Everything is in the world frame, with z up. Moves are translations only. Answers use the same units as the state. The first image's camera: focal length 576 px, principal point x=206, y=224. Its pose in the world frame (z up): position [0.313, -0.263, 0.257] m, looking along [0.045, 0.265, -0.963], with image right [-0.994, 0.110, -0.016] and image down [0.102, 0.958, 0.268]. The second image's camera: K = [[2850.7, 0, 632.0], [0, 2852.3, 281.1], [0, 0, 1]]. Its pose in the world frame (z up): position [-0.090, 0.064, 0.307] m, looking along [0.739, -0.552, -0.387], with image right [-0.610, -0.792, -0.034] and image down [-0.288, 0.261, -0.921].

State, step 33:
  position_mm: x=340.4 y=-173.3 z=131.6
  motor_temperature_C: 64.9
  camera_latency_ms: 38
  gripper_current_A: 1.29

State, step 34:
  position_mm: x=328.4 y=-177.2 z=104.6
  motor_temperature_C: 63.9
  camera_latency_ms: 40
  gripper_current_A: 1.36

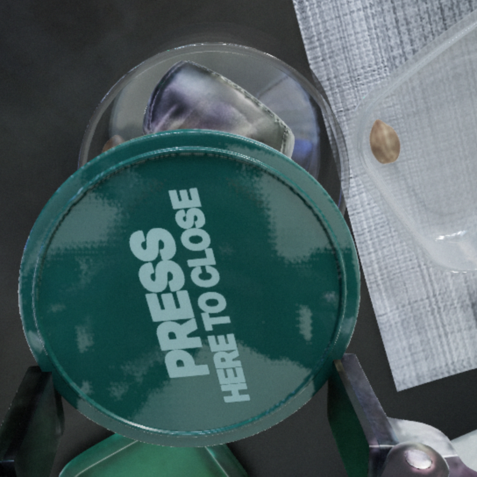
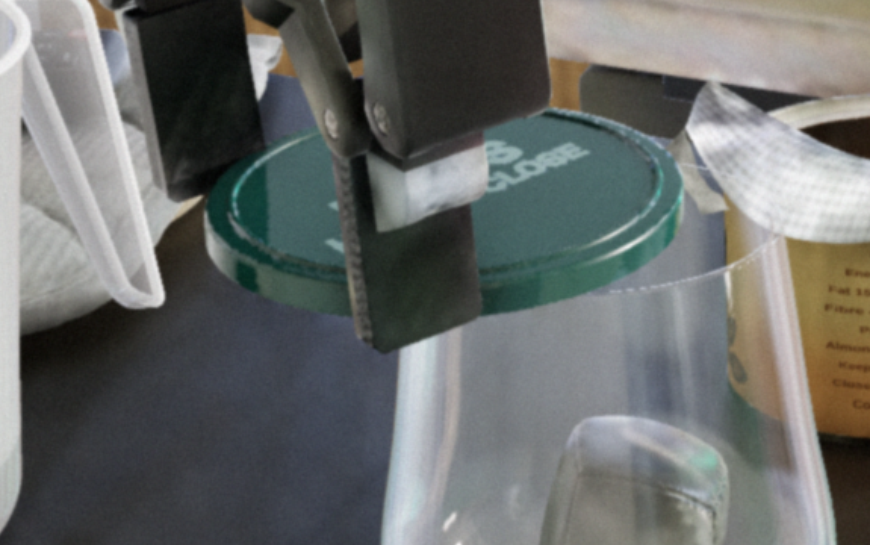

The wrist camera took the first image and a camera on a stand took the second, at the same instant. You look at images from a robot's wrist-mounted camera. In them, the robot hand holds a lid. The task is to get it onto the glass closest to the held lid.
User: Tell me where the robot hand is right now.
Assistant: x=328.4 y=-177.2 z=104.6
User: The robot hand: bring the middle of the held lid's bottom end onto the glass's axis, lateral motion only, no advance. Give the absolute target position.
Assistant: x=319.4 y=-205.0 z=104.6
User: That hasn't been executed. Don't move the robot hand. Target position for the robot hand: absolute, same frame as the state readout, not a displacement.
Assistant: x=328.4 y=-177.2 z=104.6
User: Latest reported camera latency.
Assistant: 40 ms
